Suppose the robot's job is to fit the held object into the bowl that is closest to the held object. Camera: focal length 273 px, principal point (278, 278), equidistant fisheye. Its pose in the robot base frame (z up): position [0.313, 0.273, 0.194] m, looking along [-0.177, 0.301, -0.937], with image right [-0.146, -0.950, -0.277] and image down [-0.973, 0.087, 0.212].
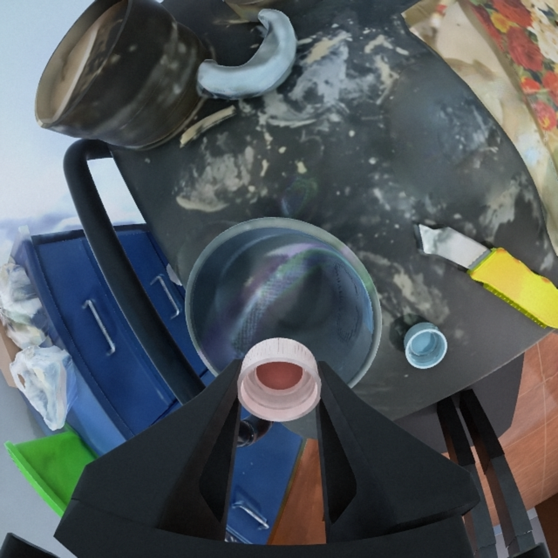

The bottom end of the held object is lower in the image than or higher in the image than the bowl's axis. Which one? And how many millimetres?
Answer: 4.8 mm lower

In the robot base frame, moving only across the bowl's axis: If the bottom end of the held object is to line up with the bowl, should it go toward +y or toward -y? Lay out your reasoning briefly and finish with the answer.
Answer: Move to the right ≈ -12.7 mm, along [-0.15, -0.99, 0.00]
Move toward the bottom of the picture ≈ -4.8 mm, along [-0.99, 0.15, 0.00]
y: -12.7 × -0.99 + -4.8 × 0.15 = 11.9 mm
Answer: +y

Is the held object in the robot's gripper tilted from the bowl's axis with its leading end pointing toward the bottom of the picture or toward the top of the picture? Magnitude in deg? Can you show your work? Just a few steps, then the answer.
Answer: Leading end at (279, 367)
10 mm back along its center line: (279, 382)
If it were straight, that would be at (272, 380)
The difference has a component of 1.4 px toward the bottom of the picture
At about 2.11 px/mm, that's 1.4 / 2.11 = 0.7 mm
Its tail end leans asin(0.7 / 10) = 4° that way, so its leading end points toward the top of the picture
Answer: 4 degrees up

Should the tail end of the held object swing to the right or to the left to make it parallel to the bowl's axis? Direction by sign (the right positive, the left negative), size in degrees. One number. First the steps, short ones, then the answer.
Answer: Leading end at (279, 367)
10 mm back along its center line: (279, 382)
If it were straight, that would be at (272, 380)
The difference has a component of 6.7 px to the right
At about 2.54 px/mm, that's 6.7 / 2.54 = 2.6 mm
Its tail end leans asin(2.6 / 10) = 15° that way, so its leading end points to the left
Answer: -15

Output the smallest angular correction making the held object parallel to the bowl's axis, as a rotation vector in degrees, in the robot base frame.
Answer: [-15, 6, 0]

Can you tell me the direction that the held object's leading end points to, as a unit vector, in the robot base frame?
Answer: [0.10, 0.25, -0.96]
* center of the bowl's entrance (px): (272, 326)
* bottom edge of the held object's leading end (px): (279, 395)
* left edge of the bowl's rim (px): (189, 315)
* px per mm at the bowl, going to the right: 1.8
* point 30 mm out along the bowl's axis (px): (251, 352)
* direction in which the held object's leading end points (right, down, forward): [0.01, -0.28, 0.96]
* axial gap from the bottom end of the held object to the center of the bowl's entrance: 31.2 mm
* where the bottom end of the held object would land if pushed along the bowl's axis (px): (296, 337)
